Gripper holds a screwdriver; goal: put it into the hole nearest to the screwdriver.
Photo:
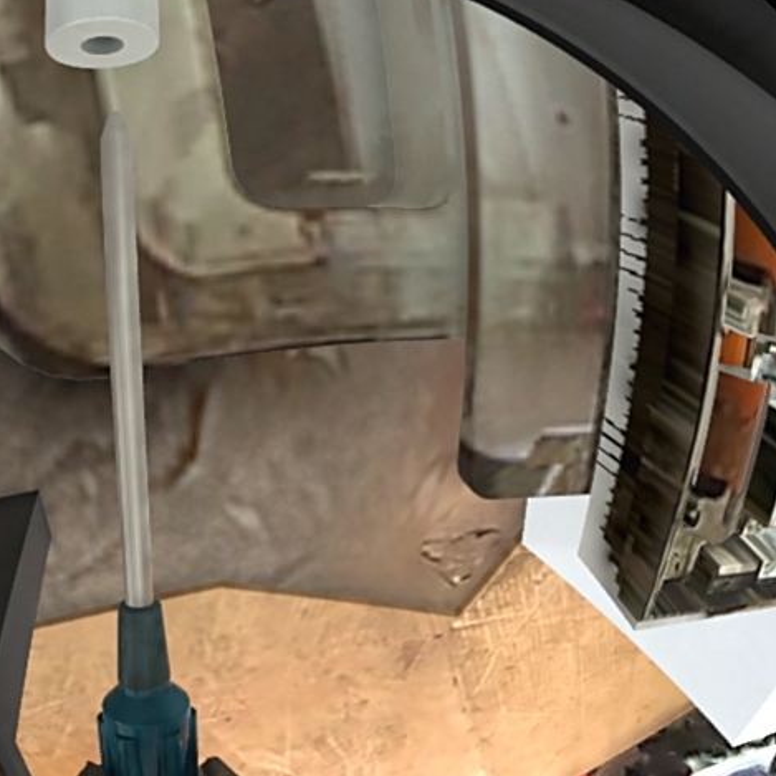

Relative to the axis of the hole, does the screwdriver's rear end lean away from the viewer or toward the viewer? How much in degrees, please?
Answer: away, 0.1°

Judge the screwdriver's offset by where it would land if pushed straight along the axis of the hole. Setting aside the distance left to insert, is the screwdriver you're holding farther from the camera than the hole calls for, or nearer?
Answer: Farther

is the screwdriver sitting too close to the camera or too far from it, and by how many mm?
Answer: too far from the camera, 9 mm

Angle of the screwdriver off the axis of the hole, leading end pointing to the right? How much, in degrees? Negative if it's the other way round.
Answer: -0.4

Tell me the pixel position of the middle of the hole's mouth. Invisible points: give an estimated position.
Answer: (102, 45)

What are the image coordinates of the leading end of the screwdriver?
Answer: (114, 110)

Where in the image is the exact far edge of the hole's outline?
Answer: (102, 54)

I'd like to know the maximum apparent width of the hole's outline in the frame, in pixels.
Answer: 44 px

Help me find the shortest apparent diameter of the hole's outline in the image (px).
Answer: 19 px

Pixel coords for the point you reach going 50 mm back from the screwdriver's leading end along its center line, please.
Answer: (125, 368)

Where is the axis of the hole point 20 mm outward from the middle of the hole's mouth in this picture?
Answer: (104, 141)

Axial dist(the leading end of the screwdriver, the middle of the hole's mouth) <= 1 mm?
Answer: no

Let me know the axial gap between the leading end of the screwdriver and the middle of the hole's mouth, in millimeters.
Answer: 10 mm

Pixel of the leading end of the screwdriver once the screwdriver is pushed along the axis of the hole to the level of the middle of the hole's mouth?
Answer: (113, 66)

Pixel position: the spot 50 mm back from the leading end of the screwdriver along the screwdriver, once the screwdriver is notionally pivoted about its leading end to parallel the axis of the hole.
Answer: (123, 368)
